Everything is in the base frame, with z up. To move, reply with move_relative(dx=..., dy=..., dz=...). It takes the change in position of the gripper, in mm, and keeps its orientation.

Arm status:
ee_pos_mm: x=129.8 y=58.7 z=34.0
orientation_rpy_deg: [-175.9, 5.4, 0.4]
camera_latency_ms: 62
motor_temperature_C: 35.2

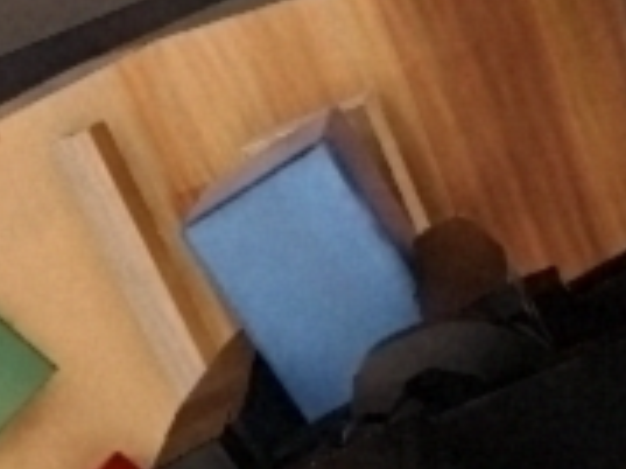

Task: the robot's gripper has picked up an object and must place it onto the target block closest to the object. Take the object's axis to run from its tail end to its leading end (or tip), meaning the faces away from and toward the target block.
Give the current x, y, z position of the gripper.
x=129.8 y=58.7 z=34.0
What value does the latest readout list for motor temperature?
35.2 C
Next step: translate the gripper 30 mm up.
move_relative(dx=0.0, dy=0.0, dz=30.0)
